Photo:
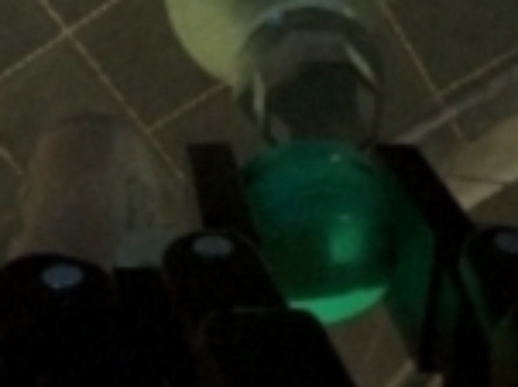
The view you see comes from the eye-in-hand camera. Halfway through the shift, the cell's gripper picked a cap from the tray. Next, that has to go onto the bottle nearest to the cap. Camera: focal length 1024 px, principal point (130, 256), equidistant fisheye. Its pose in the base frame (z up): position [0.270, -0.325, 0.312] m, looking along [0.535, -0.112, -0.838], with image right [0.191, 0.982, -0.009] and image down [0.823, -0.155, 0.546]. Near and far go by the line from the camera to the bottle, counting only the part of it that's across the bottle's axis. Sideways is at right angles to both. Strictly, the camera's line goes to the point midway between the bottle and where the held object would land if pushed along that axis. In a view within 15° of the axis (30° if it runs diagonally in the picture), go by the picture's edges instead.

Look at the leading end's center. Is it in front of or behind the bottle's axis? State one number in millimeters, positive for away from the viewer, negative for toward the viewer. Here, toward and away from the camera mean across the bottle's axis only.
9.2
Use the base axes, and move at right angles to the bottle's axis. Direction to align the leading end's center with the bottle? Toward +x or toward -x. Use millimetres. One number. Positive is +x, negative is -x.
-10.2
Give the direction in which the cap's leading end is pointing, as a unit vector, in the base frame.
[-0.27, 0.02, -0.96]
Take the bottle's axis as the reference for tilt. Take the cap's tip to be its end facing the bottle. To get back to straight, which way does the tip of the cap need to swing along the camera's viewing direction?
Away from the camera
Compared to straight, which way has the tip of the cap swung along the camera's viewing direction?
Toward the camera
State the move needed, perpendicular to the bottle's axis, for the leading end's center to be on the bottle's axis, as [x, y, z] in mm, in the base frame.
[-10.2, 5.4, 0.0]
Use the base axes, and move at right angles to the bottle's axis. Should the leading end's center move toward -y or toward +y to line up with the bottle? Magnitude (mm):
5.4 mm +y
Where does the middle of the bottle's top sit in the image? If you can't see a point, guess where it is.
(322, 116)
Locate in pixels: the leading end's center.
(303, 198)
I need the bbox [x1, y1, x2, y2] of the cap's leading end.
[222, 138, 382, 252]
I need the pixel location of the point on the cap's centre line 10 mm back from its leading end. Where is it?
(311, 244)
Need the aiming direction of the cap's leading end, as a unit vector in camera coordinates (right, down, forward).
[-0.02, -0.75, 0.66]
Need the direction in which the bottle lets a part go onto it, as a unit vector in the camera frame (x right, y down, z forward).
[0.01, -0.55, 0.84]
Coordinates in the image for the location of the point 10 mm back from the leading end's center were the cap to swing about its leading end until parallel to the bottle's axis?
(312, 231)
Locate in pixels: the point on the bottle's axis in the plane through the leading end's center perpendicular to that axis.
(330, 136)
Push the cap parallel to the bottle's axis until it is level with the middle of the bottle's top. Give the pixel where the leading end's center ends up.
(297, 176)
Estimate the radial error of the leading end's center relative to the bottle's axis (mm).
11.6
